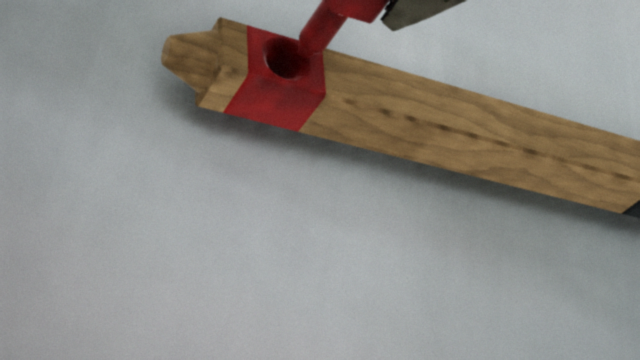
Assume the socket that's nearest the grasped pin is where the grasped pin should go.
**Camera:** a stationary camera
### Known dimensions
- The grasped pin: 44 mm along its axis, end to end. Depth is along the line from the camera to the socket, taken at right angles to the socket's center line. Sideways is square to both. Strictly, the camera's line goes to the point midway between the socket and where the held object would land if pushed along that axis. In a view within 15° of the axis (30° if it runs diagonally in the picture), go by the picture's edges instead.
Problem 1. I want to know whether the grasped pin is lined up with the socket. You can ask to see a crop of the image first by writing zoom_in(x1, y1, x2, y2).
zoom_in(250, 0, 390, 140)
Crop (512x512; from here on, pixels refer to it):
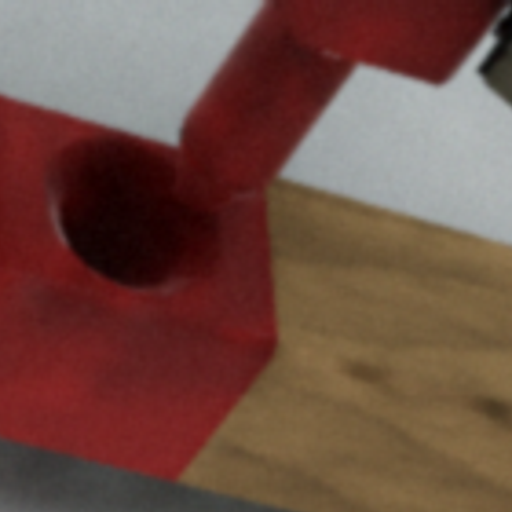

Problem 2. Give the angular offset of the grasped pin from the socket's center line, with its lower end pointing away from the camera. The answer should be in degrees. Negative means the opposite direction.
1

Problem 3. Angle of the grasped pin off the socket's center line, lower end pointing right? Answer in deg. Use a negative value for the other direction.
0

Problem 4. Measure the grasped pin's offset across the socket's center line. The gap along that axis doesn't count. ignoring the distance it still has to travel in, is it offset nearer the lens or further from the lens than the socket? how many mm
further from the lens, 2.3 mm

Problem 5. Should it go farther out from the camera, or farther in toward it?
Farther in toward the camera, 2.3 mm.

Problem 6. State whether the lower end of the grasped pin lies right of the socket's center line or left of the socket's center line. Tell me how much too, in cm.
right, 0.25 cm

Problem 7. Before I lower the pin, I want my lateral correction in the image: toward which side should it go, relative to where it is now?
The left.
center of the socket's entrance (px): (133, 215)
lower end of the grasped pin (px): (196, 195)
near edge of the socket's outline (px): (97, 265)
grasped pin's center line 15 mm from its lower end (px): (301, 46)
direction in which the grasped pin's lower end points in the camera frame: [-0.44, 0.52, 0.73]
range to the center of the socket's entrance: 23.8 cm
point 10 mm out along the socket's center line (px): (202, 118)
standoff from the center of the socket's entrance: 0.25 cm
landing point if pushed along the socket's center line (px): (178, 219)
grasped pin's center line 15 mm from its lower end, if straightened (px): (303, 45)
